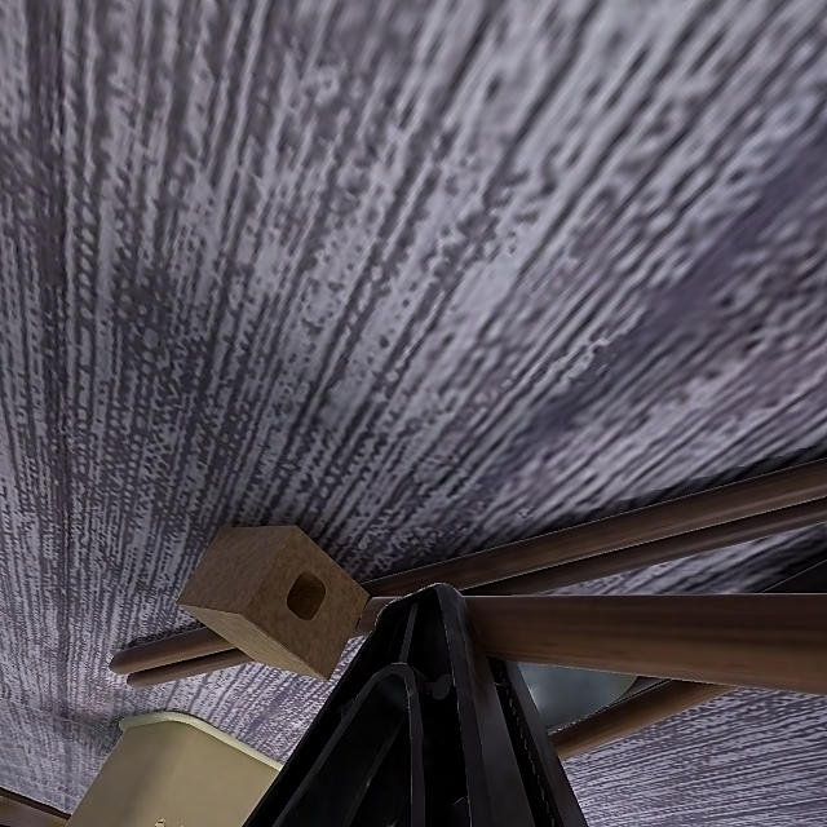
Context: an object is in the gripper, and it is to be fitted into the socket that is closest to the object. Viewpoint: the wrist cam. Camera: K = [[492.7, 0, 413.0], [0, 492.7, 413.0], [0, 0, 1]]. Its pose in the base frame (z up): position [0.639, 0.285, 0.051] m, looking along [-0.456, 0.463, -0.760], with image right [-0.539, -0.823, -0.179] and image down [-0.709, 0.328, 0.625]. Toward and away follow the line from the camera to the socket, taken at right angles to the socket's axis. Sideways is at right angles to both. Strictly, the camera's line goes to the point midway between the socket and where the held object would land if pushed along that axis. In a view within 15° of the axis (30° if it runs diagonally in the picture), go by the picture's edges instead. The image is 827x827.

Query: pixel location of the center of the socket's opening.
(306, 595)
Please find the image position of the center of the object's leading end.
(375, 621)
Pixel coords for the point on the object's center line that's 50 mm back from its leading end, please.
(660, 635)
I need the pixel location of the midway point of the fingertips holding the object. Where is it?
(444, 615)
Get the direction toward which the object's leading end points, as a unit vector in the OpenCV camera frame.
[-0.66, 0.27, 0.71]
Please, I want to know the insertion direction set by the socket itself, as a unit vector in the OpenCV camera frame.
[-0.76, 0.17, 0.63]
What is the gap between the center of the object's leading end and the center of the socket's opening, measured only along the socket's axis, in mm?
20.9 mm
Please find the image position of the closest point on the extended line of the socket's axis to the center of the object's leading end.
(378, 603)
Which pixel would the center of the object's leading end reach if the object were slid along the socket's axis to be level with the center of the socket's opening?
(302, 611)
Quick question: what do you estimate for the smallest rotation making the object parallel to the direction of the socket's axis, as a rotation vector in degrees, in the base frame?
[1, -2, -9]
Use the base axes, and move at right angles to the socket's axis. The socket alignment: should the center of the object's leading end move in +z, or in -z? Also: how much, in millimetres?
-z, 2.8 mm
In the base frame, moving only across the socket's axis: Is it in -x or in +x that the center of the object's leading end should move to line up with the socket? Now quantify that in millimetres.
+x, 1.0 mm
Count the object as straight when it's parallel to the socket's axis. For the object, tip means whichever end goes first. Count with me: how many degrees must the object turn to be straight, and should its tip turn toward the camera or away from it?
9 degrees, toward the camera.
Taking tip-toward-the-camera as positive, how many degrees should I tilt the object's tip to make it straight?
9 degrees
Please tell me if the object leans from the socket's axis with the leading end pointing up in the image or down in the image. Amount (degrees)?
Down, 3°
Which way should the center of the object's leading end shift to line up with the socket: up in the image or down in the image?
Up
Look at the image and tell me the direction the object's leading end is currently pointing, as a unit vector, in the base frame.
[-0.16, 0.96, -0.25]
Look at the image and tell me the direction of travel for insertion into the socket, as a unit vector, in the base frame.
[0.00, 0.97, -0.24]
